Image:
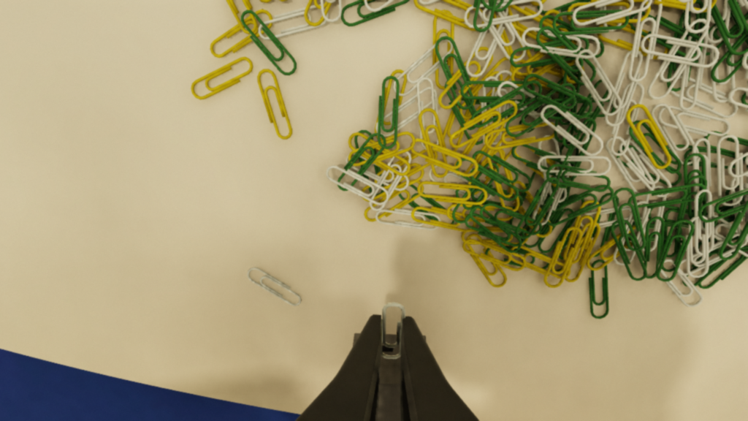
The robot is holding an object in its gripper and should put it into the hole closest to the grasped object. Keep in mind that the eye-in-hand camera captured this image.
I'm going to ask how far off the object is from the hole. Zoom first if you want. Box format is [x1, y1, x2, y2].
[330, 270, 470, 410]
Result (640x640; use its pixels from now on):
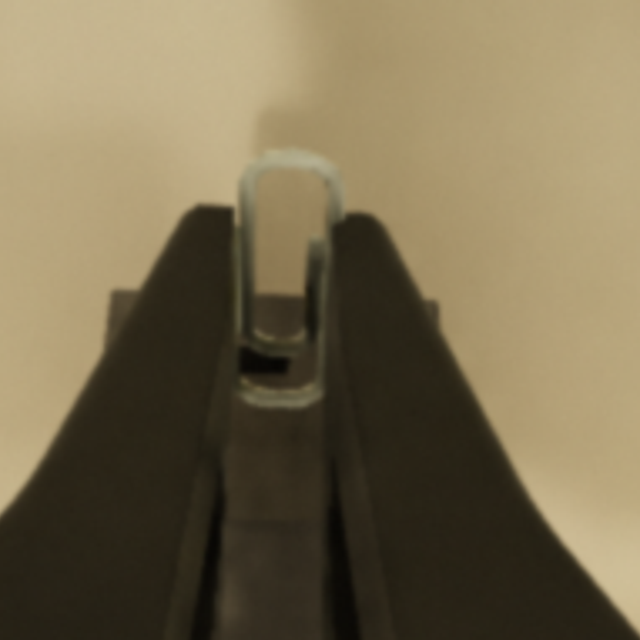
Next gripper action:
Swing the object's tail end 6 degrees away from the camera, pivoting on its leading end. Roll it 2 degrees counterclockwise, as seen from its tail end. Shift the object 3.6 mm left and 6.4 mm away from the camera. Then push it straight in.
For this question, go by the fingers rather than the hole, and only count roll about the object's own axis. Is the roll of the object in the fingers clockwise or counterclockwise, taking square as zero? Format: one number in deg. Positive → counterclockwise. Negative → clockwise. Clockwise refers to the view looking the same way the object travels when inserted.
-1
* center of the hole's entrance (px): (229, 359)
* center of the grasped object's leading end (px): (276, 404)
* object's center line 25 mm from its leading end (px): (282, 193)
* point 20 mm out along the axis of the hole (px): (229, 179)
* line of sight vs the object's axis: 30 degrees
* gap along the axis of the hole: 3.3 mm
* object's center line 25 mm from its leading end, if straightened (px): (282, 164)
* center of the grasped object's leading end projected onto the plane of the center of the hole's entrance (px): (276, 432)
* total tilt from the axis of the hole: 6 degrees
